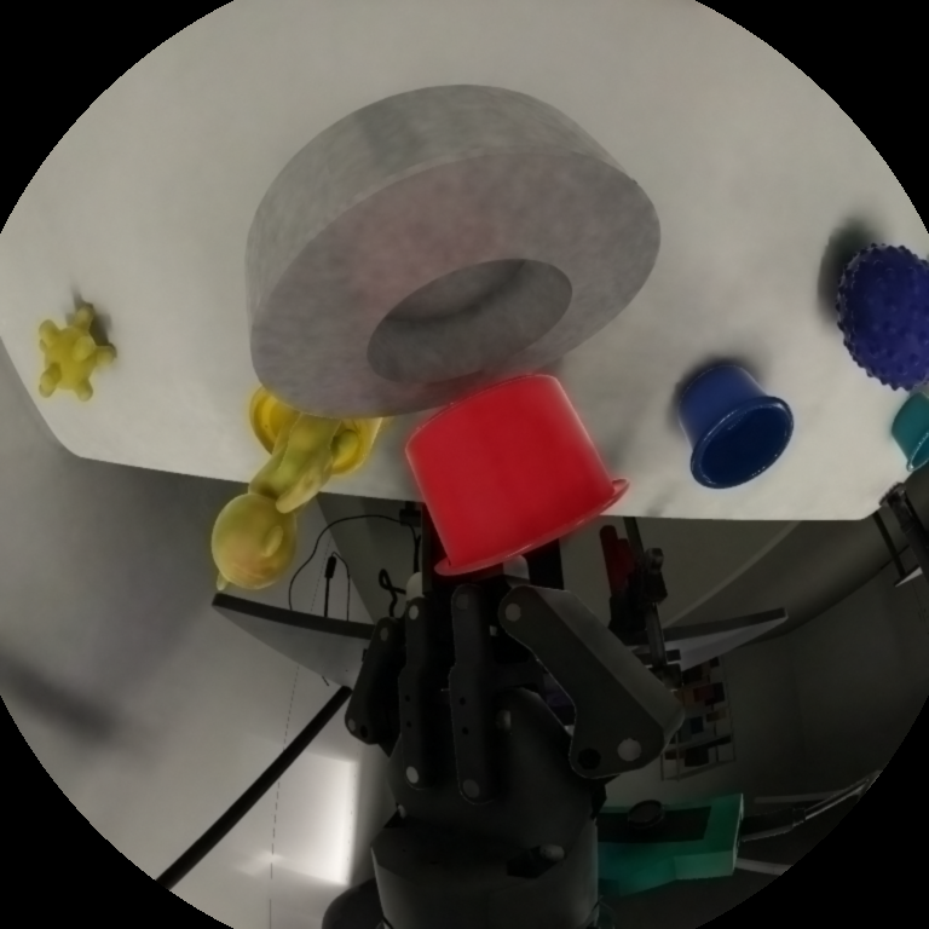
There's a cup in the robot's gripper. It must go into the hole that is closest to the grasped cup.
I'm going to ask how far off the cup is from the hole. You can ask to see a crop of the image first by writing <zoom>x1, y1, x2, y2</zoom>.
<zoom>260, 200, 670, 610</zoom>
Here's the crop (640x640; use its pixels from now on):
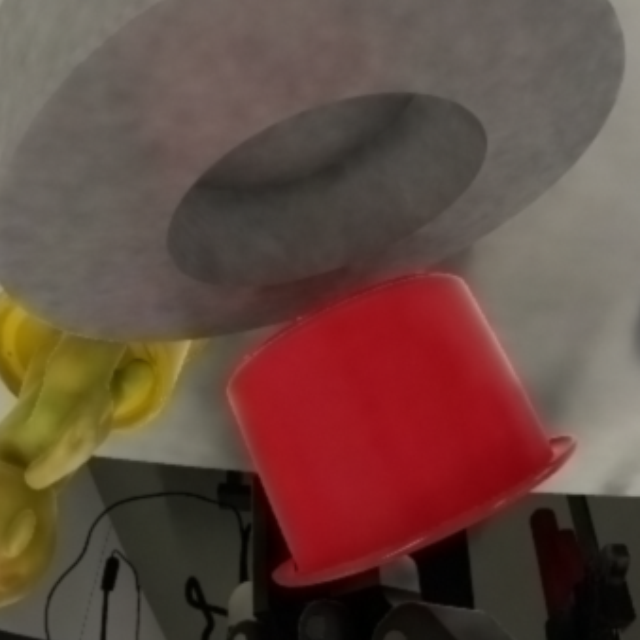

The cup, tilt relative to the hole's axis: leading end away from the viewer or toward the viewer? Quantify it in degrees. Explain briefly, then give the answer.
If it were straight, the cup would be seen about 76° from end-on
It's seen about 77° from end-on
Its back end leans 77 - 76 = 1° away from the viewer, so its leading end points toward the viewer
Answer: Toward, 1°

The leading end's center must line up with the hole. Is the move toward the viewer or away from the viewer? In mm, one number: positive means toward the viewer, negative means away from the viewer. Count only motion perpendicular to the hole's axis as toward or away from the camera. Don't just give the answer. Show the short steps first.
Leading end at [343, 332], hole at [333, 207]
Gap along the axis ≈ 15.5 mm
Pushed straight in, it lands at [319, 270]
Its miss has a component of 53.4 px away from the viewer
Scale that way ≈ 1.96 px/mm
Offset = 53.4 / 1.96 = 27.2 mm
Answer: 27.2

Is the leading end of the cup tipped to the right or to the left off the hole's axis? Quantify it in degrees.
Left, 4°
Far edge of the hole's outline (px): [351, 263]
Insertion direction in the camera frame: [-0.34, -0.93, 0.13]
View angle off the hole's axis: 63°
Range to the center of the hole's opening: 10.2 cm
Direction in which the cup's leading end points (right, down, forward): [-0.41, -0.90, 0.11]
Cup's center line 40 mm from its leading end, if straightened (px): [408, 506]
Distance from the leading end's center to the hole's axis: 28.2 mm
